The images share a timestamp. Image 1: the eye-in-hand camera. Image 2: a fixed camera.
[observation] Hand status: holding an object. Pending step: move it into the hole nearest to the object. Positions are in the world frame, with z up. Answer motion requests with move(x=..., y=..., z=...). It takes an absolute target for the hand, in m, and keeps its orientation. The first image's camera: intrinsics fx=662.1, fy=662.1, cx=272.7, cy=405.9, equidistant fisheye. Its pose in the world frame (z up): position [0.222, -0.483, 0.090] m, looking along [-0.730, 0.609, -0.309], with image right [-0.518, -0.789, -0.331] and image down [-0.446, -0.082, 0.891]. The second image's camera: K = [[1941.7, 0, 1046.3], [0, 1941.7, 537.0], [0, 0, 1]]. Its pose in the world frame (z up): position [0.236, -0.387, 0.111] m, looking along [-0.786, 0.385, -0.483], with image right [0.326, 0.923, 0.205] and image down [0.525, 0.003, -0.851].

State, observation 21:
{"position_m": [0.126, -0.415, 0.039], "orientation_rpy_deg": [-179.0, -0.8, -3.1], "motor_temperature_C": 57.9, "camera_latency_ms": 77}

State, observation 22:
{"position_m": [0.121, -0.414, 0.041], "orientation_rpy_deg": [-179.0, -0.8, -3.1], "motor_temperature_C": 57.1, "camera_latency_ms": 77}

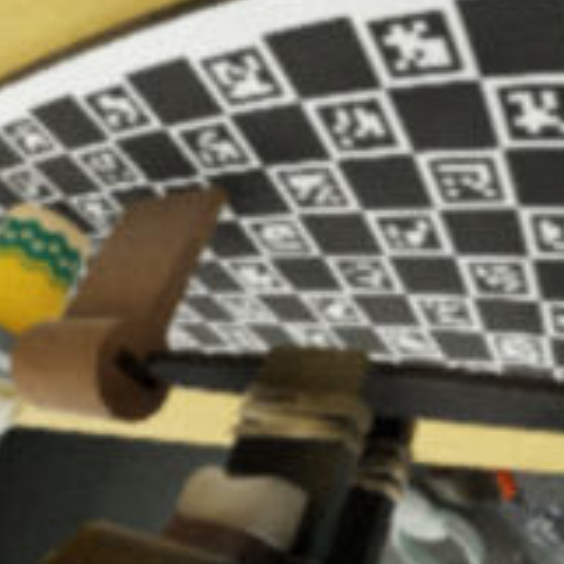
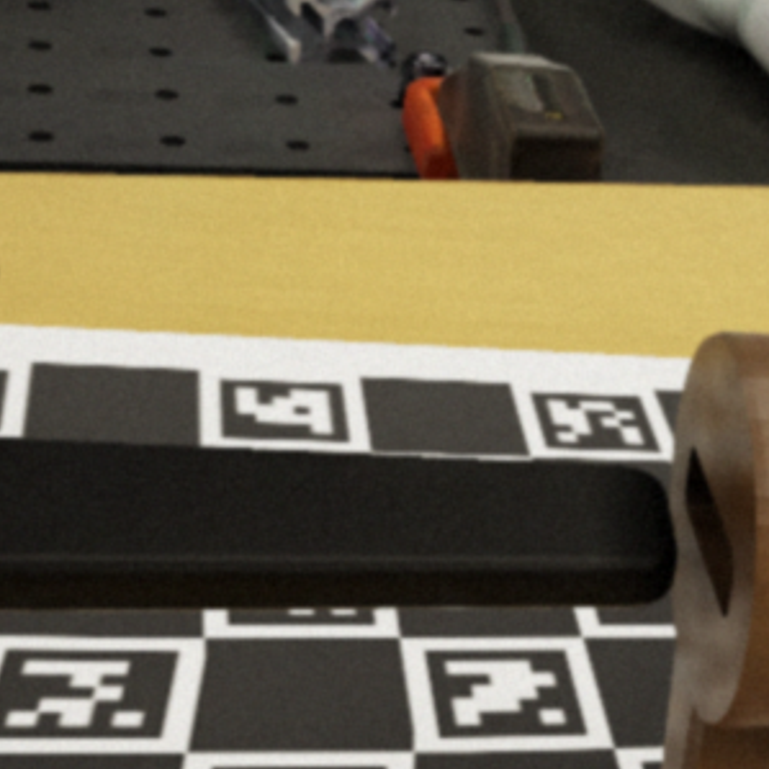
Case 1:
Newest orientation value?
[-179.0, -0.8, -3.1]
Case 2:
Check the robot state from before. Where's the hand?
[0.121, -0.414, 0.041]
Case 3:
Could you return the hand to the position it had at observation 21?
move(x=0.126, y=-0.415, z=0.039)
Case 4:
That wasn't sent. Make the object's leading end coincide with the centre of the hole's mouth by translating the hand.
move(x=0.125, y=-0.413, z=0.044)
